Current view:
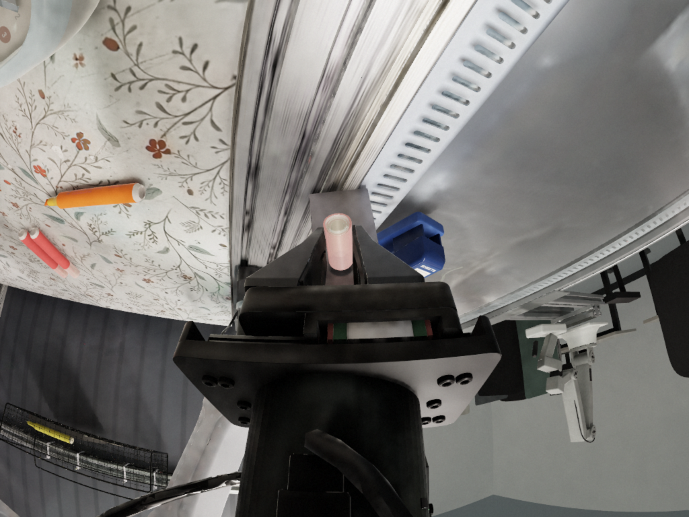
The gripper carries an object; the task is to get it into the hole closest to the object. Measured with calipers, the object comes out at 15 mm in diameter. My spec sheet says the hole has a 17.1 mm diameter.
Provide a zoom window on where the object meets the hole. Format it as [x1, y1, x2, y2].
[290, 210, 390, 310]
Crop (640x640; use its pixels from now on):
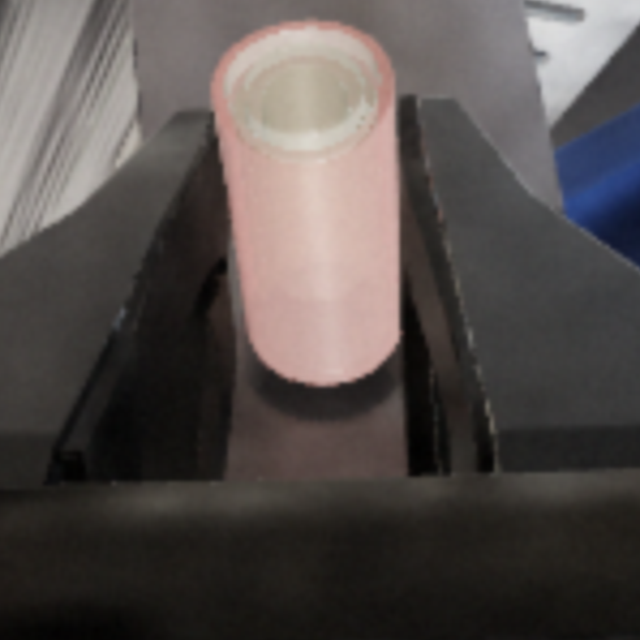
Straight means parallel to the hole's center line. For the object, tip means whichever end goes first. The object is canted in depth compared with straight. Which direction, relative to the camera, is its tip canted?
Toward the camera
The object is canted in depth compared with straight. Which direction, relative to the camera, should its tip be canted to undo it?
Away from the camera
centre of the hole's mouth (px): (324, 340)
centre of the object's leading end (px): (325, 317)
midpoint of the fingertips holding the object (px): (316, 165)
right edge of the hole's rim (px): (412, 335)
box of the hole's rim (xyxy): [237, 262, 412, 422]
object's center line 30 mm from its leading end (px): (306, 124)
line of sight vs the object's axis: 32.1 deg
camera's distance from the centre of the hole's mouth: 19.1 cm
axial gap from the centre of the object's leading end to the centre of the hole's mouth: 4.9 mm
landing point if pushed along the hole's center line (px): (326, 338)
